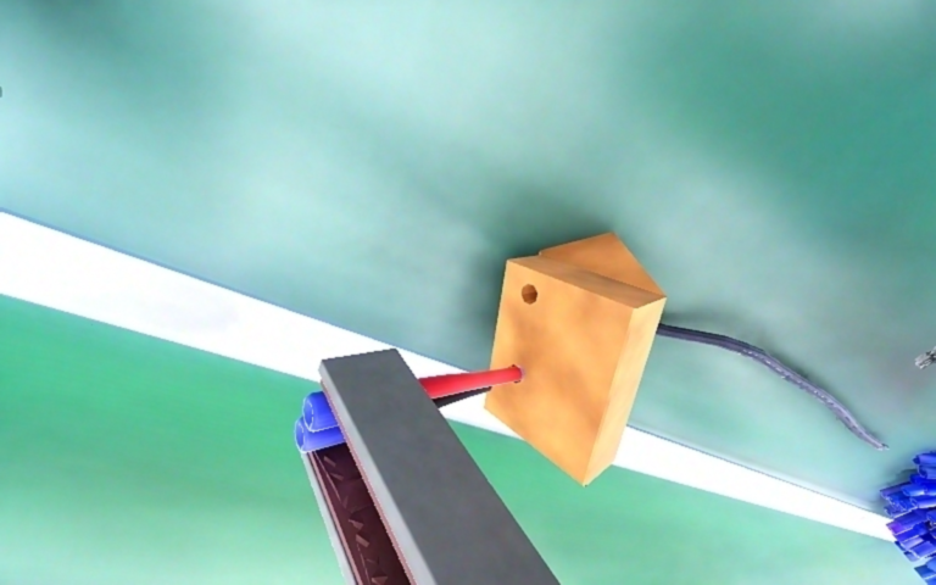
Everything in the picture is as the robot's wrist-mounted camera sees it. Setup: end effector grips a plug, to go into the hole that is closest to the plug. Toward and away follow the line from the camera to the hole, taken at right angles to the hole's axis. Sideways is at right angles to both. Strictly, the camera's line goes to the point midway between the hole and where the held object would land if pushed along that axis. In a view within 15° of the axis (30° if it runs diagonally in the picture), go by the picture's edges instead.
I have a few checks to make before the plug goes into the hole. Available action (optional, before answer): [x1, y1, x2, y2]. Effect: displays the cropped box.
[450, 310, 580, 440]
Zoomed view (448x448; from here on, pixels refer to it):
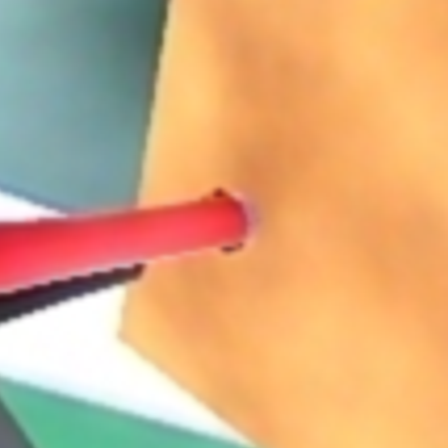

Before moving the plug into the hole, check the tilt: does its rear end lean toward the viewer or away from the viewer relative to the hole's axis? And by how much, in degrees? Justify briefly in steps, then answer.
Leading end at (249, 215)
30 mm back along its center line: (38, 263)
If it were straight, that would be at (39, 307)
The difference has a component of 12.9 px toward the viewer
At about 6.29 px/mm, that's 12.9 / 6.29 = 2.1 mm
Its rear end leans asin(2.1 / 30) = 4° that way, so its leading end points away from the viewer
Answer: Toward, 4°

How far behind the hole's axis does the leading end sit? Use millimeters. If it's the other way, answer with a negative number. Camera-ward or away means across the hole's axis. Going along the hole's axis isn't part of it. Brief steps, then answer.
Leading end at (249, 215), hole at (222, 220)
Gap along the axis ≈ 1.6 mm
Pushed straight in, it lands at (258, 211)
Its miss has a component of 36.8 px toward the viewer
Scale that way ≈ 6.35 px/mm
Offset = 36.8 / 6.35 = 5.8 mm
Answer: -5.8

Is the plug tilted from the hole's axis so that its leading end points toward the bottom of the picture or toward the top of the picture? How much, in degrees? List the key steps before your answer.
Leading end at (249, 215)
30 mm back along its center line: (38, 263)
If it were straight, that would be at (39, 307)
The difference has a component of 40.8 px toward the top of the picture
At about 11.07 px/mm, that's 40.8 / 11.07 = 3.7 mm
Its rear end leans asin(3.7 / 30) = 7° that way, so its leading end points toward the bottom of the picture
Answer: Down, 7°

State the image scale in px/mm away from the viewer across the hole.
6.2

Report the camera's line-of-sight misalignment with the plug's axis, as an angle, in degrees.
42°

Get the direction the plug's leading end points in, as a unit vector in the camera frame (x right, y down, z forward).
[0.75, -0.01, 0.67]

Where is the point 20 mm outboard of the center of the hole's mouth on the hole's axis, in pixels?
(92, 277)

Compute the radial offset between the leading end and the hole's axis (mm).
5.8 mm
